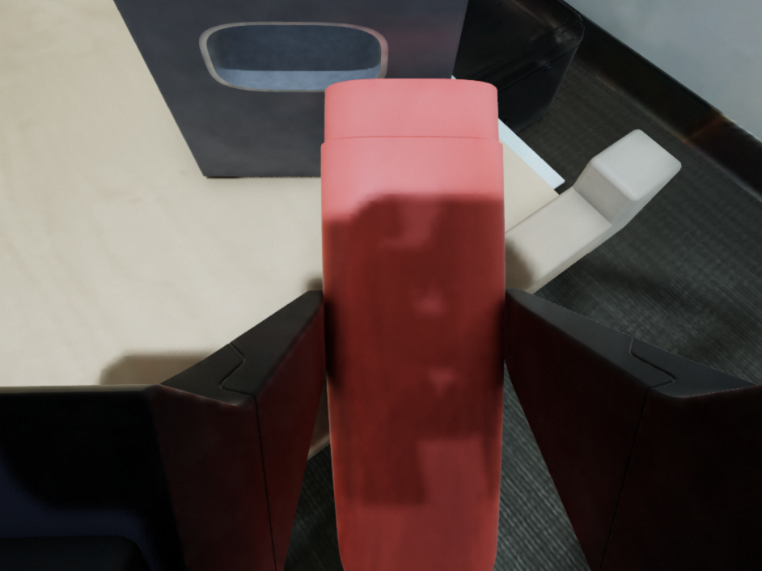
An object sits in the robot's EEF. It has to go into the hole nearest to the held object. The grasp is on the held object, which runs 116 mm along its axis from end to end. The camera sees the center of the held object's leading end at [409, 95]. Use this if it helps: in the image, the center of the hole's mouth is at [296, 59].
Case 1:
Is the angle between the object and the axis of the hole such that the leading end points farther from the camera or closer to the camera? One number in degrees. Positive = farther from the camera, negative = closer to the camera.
-20

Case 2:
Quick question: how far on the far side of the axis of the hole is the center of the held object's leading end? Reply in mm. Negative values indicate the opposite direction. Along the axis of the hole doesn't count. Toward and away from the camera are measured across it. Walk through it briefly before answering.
Leading end at [409, 95], hole at [296, 59]
Gap along the axis ≈ 13.1 mm
Pushed straight in, it lands at [407, 56]
Its miss has a component of 5.5 px closer to the camera
Scale that way ≈ 3.22 px/mm
Offset = 5.5 / 3.22 = 1.7 mm
So: -1.7

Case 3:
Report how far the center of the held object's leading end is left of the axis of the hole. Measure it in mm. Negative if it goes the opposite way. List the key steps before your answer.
Leading end at [409, 95], hole at [296, 59]
Gap along the axis ≈ 13.1 mm
Pushed straight in, it lands at [407, 56]
Its miss has a component of 110.9 px right
Scale that way ≈ 3.95 px/mm
Offset = 110.9 / 3.95 = 28.1 mm
So: -28.1

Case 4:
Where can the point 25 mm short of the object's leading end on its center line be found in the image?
[411, 197]

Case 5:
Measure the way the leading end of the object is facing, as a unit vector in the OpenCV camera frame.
[0.00, -1.00, 0.09]

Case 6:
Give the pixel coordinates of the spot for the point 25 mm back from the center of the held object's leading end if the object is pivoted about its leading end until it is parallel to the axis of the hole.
[415, 181]
